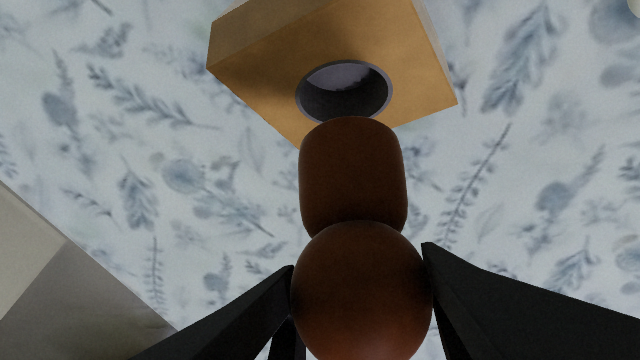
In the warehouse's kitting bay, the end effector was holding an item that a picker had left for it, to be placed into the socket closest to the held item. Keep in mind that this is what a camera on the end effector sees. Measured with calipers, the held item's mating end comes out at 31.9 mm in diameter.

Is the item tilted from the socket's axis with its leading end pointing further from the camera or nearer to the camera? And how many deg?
2° further
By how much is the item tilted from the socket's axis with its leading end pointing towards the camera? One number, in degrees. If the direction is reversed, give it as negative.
-2
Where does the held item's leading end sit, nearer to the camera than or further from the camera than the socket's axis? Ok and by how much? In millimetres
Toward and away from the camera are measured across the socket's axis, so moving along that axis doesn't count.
10.8 mm nearer
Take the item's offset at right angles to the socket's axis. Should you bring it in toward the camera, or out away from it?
Out away from it
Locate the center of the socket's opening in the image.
(343, 96)
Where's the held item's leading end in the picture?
(348, 145)
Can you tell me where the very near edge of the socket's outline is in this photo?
(340, 63)
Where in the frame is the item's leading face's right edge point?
(396, 140)
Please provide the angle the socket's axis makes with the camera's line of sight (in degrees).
48
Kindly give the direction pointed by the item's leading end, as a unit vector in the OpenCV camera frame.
[-0.03, -0.84, 0.54]
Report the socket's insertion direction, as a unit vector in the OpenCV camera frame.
[-0.04, -0.86, 0.51]
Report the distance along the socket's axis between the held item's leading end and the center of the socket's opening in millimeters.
30.0 mm
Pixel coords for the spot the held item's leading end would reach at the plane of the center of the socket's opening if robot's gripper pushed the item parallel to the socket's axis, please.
(342, 75)
